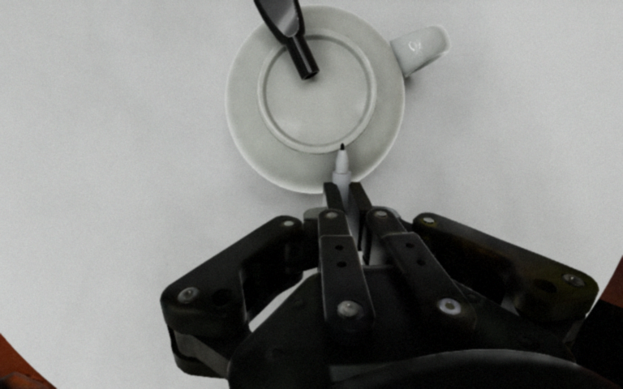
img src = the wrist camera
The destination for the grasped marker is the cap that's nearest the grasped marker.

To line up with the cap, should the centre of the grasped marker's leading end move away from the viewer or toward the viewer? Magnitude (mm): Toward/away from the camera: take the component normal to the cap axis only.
Unclear from this view: somewhere between 12.0 mm toward and 2.0 mm toward. A closer look or another angle would help.
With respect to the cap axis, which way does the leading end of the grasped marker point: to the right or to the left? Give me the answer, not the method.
right
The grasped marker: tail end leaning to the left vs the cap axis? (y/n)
yes
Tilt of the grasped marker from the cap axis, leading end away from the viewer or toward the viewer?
toward
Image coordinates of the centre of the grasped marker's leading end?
(342, 142)
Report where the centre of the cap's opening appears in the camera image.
(310, 75)
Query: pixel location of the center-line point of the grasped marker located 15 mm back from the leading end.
(341, 170)
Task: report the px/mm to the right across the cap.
2.0
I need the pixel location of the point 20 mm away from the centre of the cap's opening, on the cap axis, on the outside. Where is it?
(328, 112)
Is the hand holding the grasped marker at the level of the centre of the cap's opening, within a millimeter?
no
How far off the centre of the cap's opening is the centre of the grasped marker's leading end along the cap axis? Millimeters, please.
36.7 mm
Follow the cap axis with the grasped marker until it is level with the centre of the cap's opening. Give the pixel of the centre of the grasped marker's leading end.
(311, 77)
